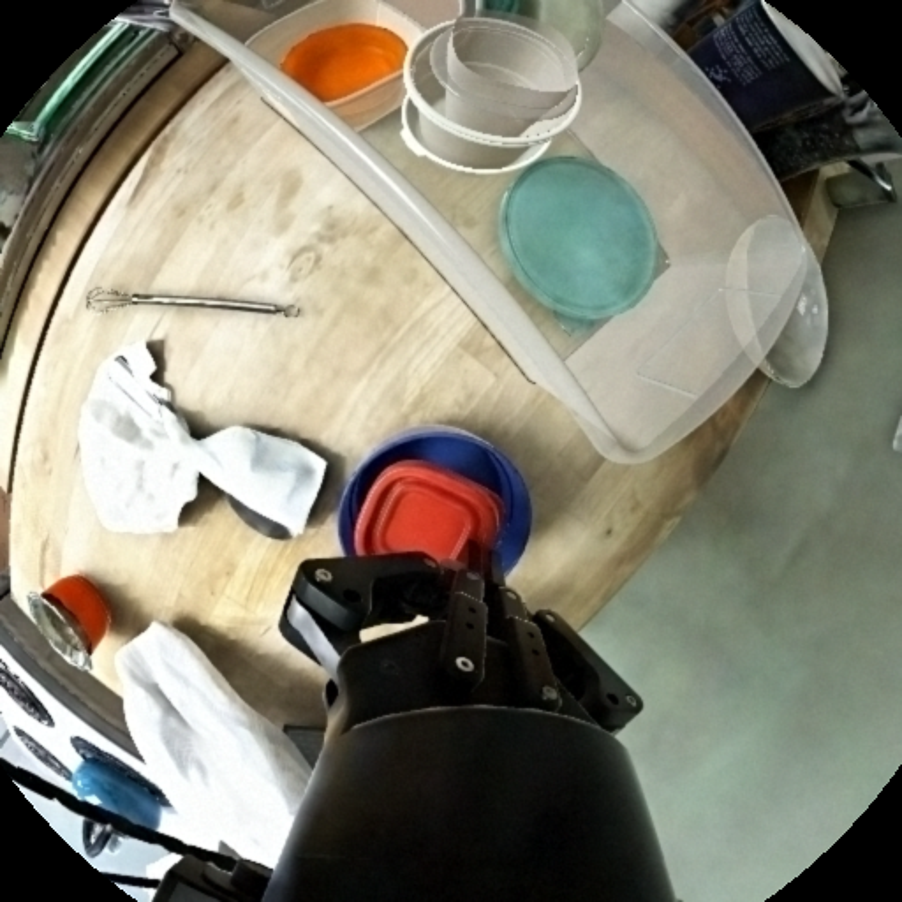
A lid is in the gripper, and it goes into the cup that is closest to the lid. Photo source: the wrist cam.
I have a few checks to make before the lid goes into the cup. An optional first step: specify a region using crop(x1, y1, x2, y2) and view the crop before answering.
crop(180, 310, 570, 700)
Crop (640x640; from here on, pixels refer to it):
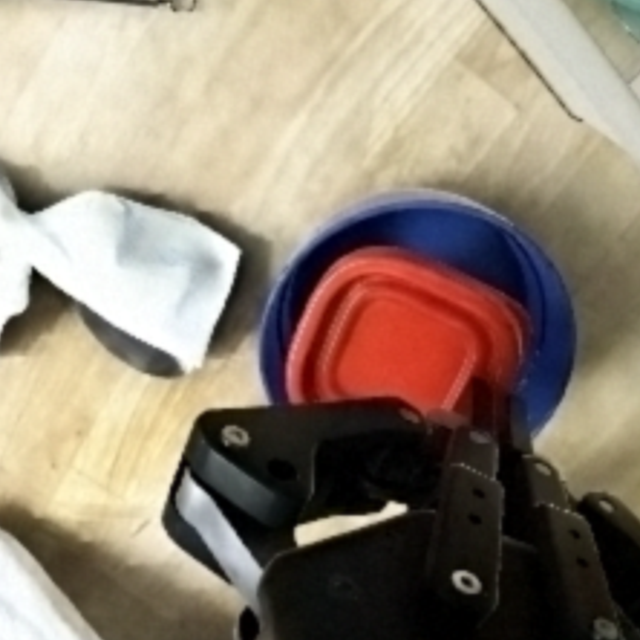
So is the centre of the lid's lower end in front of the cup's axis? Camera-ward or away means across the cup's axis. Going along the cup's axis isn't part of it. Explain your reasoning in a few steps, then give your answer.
Leading end at [408, 358], cup at [421, 361]
Gap along the axis ≈ 7.6 mm
Pushed straight in, it lands at [406, 348]
Its miss has a component of 16.3 px toward the viewer
Scale that way ≈ 2.74 px/mm
Offset = 16.3 / 2.74 = 5.9 mm
Answer: Yes
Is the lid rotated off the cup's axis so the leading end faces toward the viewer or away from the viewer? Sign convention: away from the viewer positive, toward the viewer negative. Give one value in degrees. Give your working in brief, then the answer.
Leading end at [408, 358]
10 mm back along its center line: [404, 371]
If it were straight, that would be at [411, 373]
The difference has a component of 3.1 px toward the viewer
At about 2.95 px/mm, that's 3.1 / 2.95 = 1.1 mm
Its back end leans asin(1.1 / 10) = 6° that way, so its leading end points away from the viewer
Answer: 6
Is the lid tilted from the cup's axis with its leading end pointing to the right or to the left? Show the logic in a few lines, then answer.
Leading end at [408, 358]
10 mm back along its center line: [404, 371]
If it were straight, that would be at [411, 373]
The difference has a component of 6.0 px to the left
At about 3.34 px/mm, that's 6.0 / 3.34 = 1.8 mm
Its back end leans asin(1.8 / 10) = 10° that way, so its leading end points to the right
Answer: Right
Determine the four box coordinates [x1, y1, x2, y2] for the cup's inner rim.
[264, 209, 570, 485]
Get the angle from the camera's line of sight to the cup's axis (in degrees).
27
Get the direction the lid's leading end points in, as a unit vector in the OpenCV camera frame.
[0.06, -0.18, 0.98]
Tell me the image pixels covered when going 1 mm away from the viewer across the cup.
2.7
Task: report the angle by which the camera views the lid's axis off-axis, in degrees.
23
